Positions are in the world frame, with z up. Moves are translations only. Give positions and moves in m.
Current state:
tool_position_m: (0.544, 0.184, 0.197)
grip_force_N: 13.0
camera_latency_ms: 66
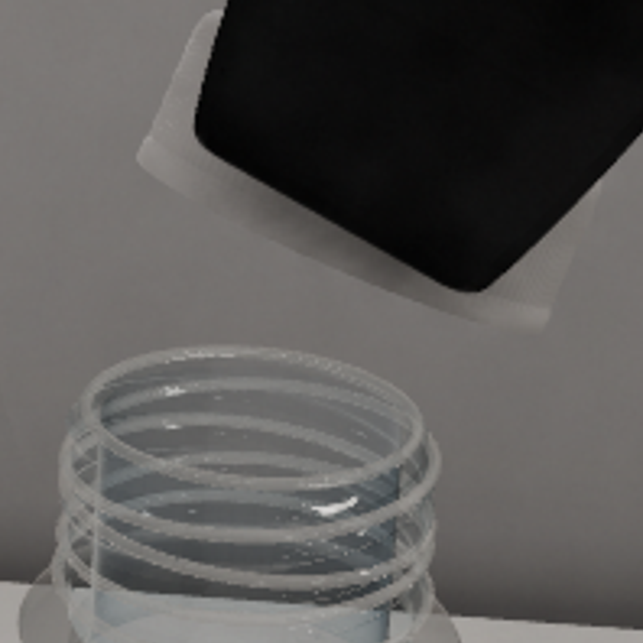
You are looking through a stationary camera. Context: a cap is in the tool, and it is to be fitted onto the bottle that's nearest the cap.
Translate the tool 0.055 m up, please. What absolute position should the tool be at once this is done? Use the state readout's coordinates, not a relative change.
(0.544, 0.184, 0.252)
